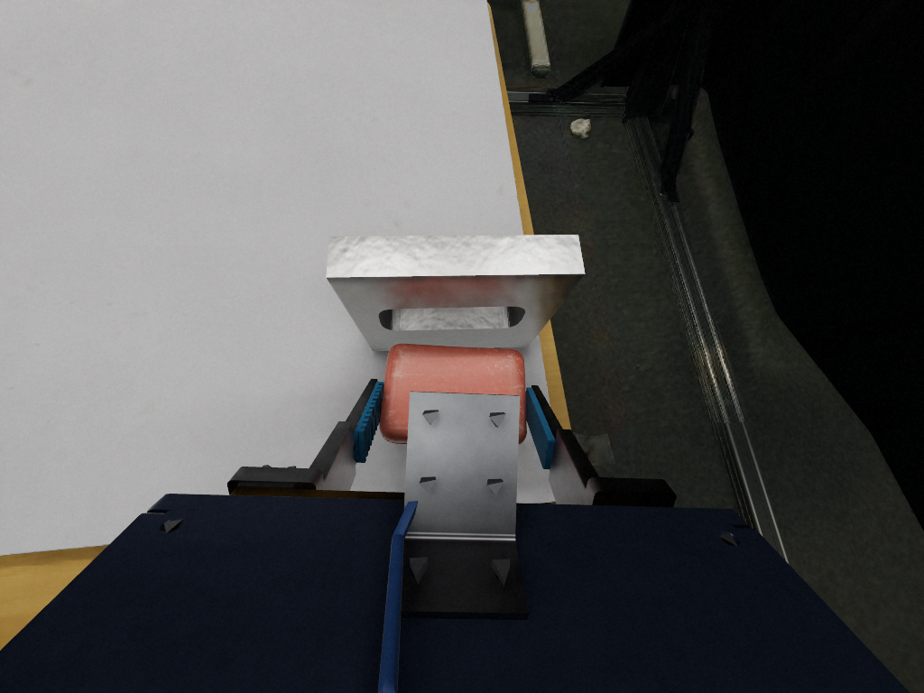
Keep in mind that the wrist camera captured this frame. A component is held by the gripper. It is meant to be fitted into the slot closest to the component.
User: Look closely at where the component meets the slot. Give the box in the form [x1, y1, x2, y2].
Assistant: [360, 250, 630, 520]
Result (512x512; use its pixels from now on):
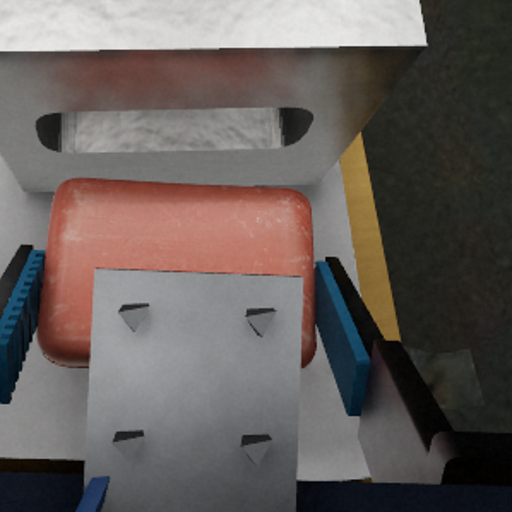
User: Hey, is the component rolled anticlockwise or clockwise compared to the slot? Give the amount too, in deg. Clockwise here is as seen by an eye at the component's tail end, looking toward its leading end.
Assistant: 0°
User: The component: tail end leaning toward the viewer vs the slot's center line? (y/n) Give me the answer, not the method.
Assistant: yes
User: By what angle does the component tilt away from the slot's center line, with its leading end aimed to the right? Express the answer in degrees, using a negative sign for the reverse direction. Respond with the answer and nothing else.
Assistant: 5
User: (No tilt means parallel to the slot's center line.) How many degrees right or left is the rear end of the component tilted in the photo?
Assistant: 5° left.
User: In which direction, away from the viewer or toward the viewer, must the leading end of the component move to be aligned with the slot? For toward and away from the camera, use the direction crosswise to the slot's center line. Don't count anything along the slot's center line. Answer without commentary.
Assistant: toward
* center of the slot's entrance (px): x=174, y=131
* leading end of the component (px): x=182, y=190
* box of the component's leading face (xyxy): [65, 173, 300, 205]
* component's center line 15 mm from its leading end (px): x=180, y=236
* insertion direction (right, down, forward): [-0.05, -0.95, 0.30]
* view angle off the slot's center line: 68°
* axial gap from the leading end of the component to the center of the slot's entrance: 15 mm
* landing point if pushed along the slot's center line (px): x=180, y=146
